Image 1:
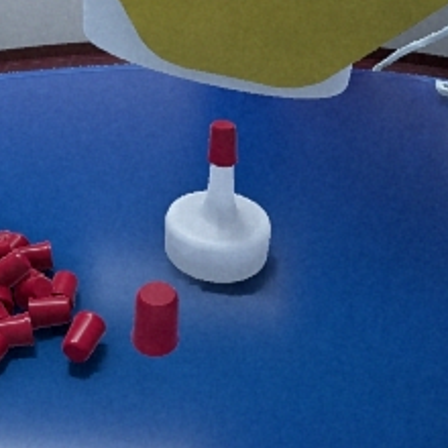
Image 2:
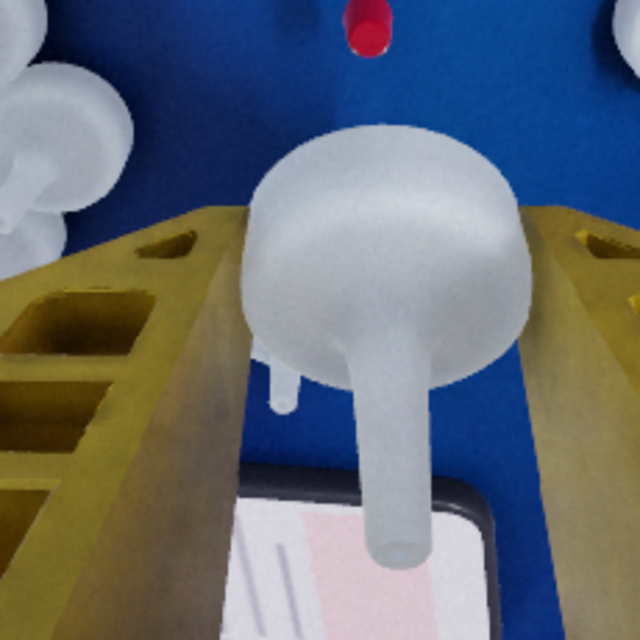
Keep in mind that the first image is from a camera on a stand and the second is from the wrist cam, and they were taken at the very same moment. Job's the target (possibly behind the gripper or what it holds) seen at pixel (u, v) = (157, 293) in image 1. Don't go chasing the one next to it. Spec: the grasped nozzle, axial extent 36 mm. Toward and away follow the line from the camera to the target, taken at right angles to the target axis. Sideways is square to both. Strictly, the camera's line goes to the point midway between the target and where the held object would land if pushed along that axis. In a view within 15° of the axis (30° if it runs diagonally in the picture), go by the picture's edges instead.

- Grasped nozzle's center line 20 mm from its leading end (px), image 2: (390, 380)
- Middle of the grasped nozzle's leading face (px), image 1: (216, 44)
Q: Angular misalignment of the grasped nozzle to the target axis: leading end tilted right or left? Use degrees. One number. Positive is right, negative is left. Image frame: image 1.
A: -9
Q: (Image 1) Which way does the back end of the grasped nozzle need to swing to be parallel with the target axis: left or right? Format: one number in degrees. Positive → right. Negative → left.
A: -9
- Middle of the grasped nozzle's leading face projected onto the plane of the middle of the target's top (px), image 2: (372, 84)
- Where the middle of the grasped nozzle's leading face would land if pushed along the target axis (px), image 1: (206, 296)
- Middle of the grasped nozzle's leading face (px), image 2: (381, 230)
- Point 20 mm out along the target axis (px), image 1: (159, 181)
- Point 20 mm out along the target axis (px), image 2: (372, 97)
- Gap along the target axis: 0.0391 m
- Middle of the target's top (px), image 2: (369, 40)
